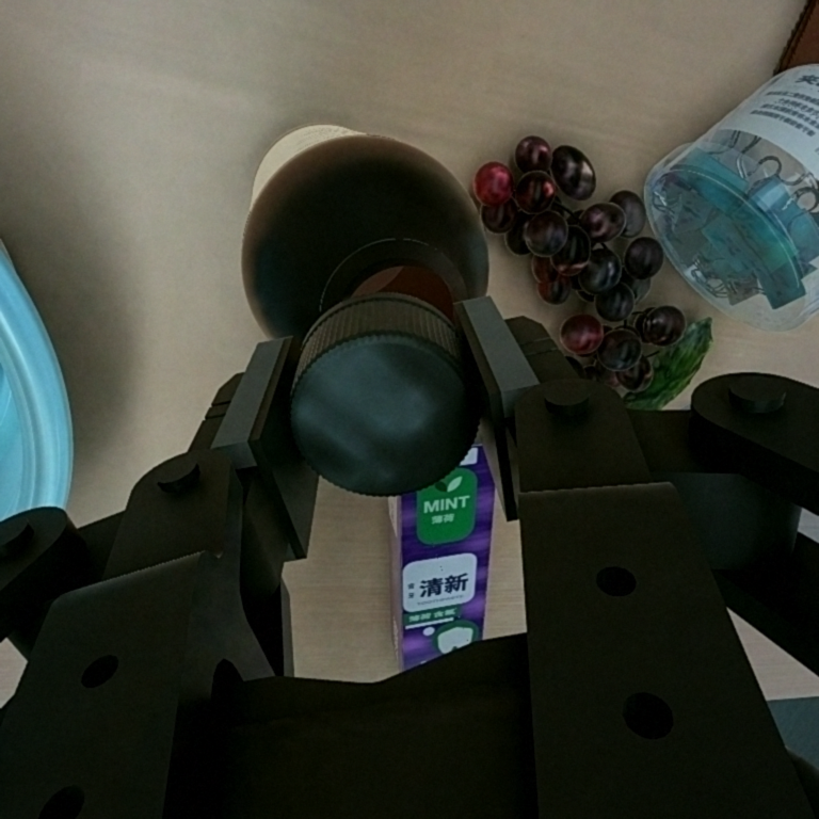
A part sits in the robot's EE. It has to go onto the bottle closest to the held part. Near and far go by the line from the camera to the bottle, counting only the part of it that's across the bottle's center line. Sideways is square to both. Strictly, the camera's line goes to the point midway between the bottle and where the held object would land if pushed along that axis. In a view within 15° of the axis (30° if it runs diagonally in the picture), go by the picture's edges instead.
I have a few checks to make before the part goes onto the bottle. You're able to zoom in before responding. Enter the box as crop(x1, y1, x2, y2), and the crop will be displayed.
crop(130, 160, 540, 570)
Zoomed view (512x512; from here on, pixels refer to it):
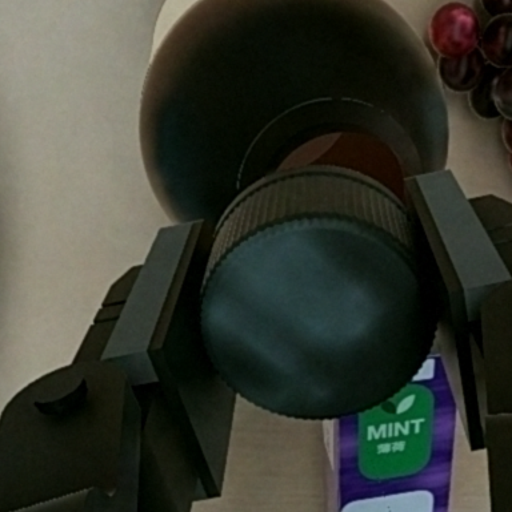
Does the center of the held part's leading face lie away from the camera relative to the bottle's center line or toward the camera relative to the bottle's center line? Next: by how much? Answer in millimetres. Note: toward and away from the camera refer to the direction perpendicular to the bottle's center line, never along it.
Away, 0.3 mm
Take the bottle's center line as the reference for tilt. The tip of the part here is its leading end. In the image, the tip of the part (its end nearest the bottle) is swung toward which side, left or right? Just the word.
right
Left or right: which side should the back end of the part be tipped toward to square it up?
Right
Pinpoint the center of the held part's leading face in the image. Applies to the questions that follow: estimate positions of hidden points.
(317, 267)
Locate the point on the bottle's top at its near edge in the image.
(289, 110)
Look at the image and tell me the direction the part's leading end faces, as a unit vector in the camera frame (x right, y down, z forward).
[-0.05, -0.49, 0.87]
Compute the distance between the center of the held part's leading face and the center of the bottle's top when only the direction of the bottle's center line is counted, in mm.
20.7 mm
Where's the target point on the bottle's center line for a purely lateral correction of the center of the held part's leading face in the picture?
(362, 242)
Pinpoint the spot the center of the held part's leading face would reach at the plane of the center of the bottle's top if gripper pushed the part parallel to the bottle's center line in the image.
(295, 217)
